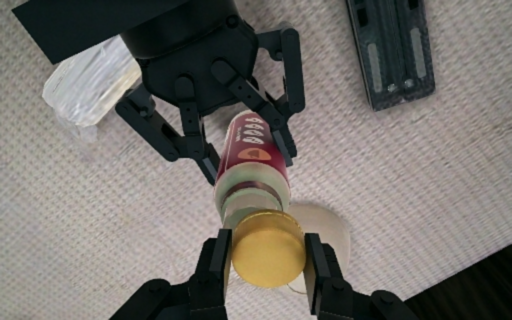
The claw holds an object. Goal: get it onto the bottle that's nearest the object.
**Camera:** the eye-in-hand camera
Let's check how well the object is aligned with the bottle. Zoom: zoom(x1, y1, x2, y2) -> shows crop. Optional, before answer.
zoom(210, 160, 360, 310)
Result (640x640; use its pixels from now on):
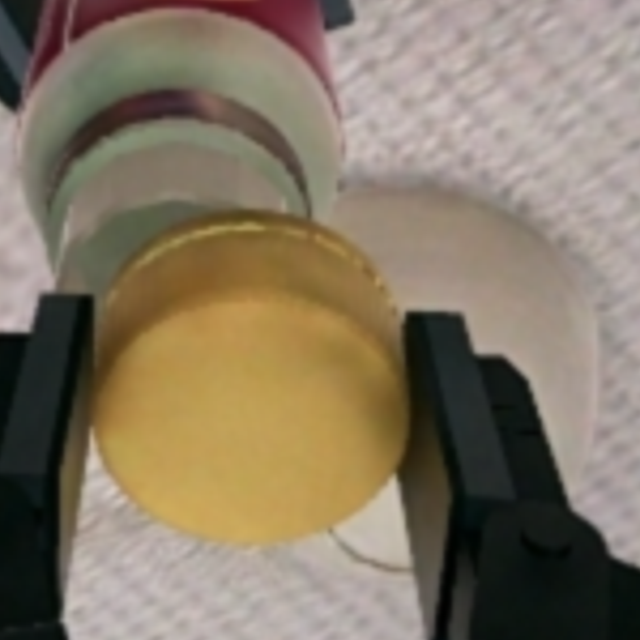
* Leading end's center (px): (249, 336)
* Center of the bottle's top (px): (176, 298)
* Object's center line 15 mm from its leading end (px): (250, 413)
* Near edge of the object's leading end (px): (248, 208)
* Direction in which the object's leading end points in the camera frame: [0.03, -0.42, 0.91]
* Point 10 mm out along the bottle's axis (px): (175, 344)
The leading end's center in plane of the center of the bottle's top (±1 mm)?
No
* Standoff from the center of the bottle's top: 8.5 mm
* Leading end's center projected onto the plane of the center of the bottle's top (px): (247, 297)
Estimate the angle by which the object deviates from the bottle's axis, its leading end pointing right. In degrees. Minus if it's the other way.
1.5
